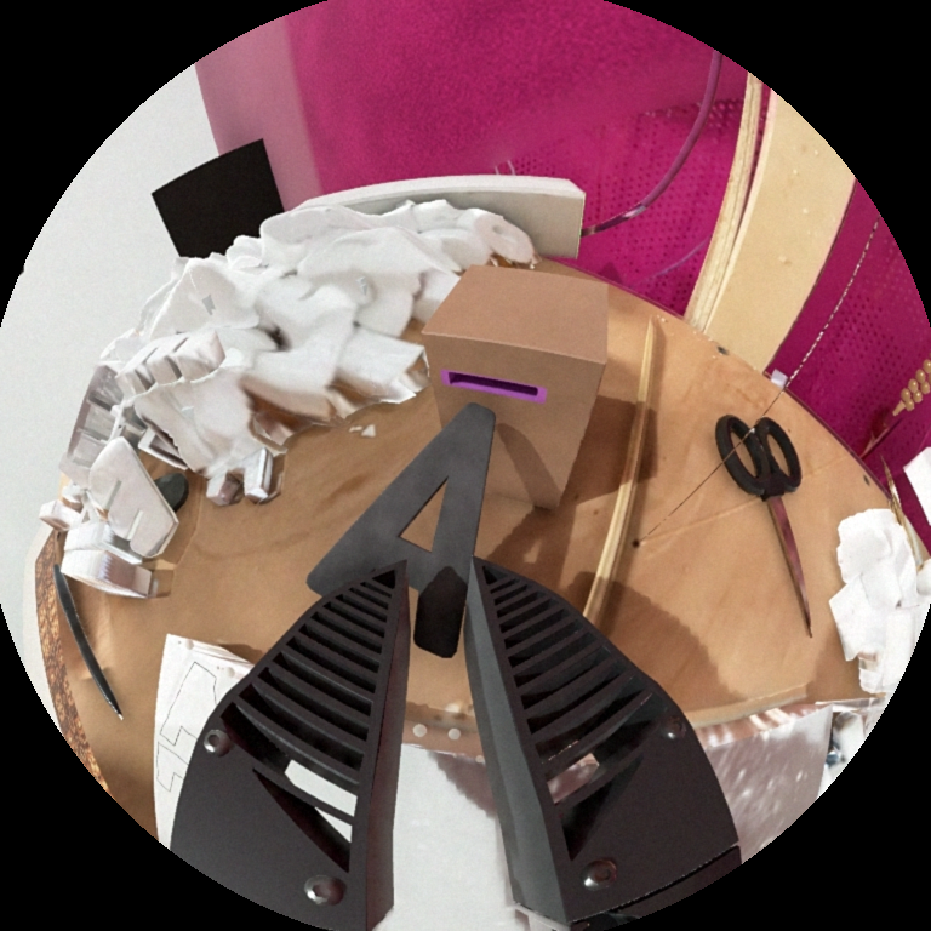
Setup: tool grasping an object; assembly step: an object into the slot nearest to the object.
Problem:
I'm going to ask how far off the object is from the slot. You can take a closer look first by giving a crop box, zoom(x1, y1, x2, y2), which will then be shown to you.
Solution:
zoom(390, 310, 690, 610)
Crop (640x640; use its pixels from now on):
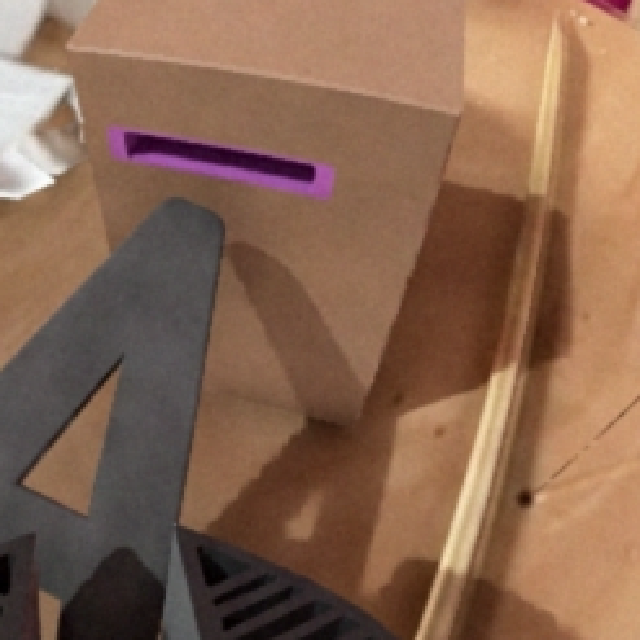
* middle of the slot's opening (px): (217, 160)
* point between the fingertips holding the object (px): (102, 638)
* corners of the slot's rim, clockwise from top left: (123, 130), (316, 165), (312, 193), (127, 158)
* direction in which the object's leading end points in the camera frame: [0.43, -0.87, 0.26]
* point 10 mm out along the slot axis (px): (192, 223)
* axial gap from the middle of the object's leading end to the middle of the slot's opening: 4.3 mm
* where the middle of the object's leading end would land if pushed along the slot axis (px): (207, 185)

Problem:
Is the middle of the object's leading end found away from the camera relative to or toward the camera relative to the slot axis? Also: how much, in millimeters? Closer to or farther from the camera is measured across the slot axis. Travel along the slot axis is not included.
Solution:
away, 4.7 mm

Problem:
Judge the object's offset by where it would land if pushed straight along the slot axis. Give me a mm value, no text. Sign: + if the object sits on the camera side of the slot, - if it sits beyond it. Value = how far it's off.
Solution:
-4.7

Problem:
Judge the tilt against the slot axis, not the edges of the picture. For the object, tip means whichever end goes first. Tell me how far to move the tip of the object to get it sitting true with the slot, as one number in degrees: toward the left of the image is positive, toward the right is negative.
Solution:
4.8°

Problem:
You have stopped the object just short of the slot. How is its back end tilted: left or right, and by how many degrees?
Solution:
Left, 4.8°

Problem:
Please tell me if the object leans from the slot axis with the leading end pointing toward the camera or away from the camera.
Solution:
toward

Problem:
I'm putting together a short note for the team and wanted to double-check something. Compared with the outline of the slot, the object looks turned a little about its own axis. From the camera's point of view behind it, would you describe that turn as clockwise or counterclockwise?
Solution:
Clockwise
